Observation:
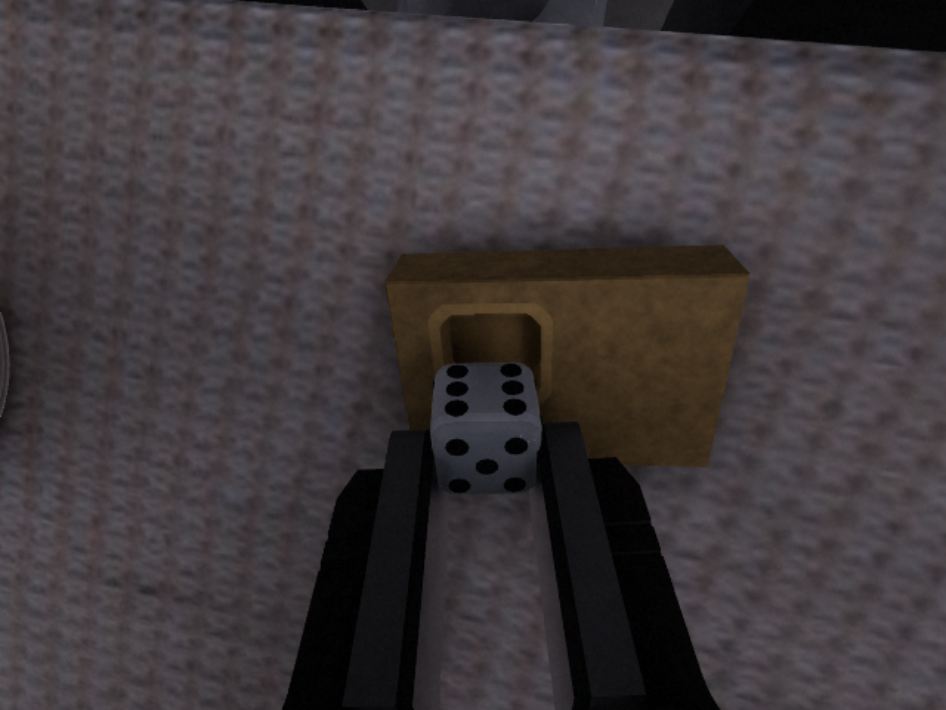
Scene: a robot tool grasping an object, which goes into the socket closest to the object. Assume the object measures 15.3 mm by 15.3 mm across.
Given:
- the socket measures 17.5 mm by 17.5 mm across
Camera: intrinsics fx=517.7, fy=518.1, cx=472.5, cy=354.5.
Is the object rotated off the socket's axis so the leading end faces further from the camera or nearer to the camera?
nearer
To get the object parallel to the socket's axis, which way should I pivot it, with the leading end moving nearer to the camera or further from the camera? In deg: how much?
further, 5 degrees
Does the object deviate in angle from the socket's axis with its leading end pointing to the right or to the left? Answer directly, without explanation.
left
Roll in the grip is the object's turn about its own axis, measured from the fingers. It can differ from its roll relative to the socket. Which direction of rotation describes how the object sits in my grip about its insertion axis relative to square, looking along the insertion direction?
Clockwise
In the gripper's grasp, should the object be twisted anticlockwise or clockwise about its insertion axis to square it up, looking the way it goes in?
Anticlockwise
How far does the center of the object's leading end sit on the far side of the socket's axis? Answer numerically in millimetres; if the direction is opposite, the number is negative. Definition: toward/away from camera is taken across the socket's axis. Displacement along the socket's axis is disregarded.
+0.1
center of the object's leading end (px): x=484, y=393
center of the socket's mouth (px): x=491, y=358
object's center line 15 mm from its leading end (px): x=486, y=465
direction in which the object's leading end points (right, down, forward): [-0.01, -0.60, 0.80]
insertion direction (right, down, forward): [0.10, -0.52, 0.85]
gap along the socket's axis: 10.8 mm
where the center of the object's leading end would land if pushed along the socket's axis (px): x=489, y=358
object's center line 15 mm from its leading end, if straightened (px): x=474, y=457
